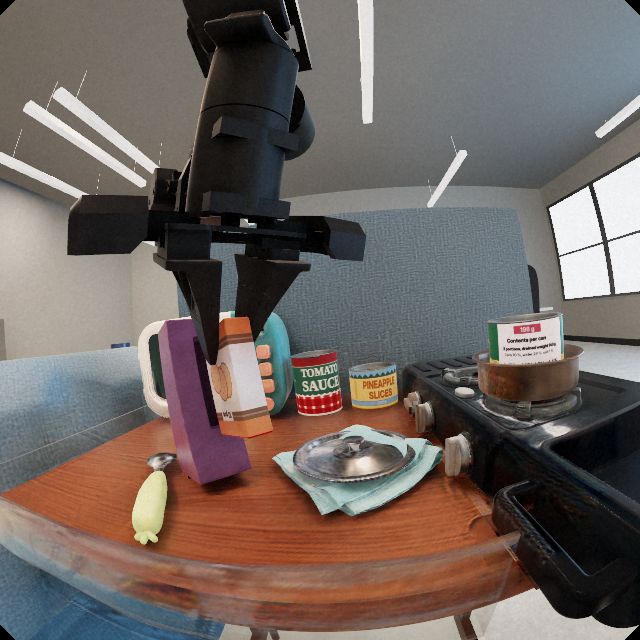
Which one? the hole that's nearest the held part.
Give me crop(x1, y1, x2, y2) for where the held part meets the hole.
crop(130, 290, 300, 460)
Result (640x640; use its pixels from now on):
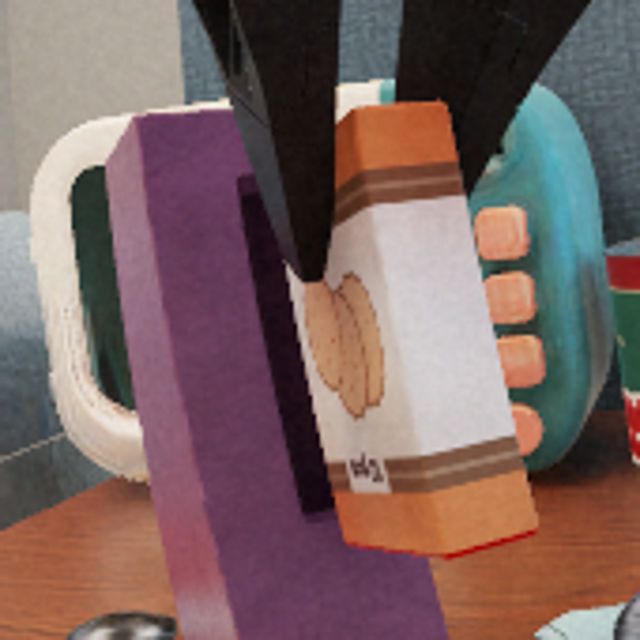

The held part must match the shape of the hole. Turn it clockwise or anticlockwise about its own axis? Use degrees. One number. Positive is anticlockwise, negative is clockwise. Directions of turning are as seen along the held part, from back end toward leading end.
1

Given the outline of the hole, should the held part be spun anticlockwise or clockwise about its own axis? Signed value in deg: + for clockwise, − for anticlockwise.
-1

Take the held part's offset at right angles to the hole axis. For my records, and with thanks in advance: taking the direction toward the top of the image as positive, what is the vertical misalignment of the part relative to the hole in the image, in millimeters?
-4.5 mm

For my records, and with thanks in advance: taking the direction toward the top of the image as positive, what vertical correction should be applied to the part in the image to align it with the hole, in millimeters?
+4.5 mm

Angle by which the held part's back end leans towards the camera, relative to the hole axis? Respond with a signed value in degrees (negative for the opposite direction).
1

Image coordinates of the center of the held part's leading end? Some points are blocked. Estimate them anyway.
(344, 355)

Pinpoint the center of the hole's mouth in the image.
(308, 343)

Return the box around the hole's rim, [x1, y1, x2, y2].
[234, 167, 387, 526]

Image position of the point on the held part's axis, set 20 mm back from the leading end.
(380, 344)

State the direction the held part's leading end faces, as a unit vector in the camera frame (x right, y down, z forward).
[-0.59, 0.29, 0.75]

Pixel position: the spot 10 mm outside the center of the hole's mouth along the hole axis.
(323, 338)

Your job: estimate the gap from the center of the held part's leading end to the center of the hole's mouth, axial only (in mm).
19.1

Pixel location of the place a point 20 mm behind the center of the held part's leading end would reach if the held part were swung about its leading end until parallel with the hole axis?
(382, 345)
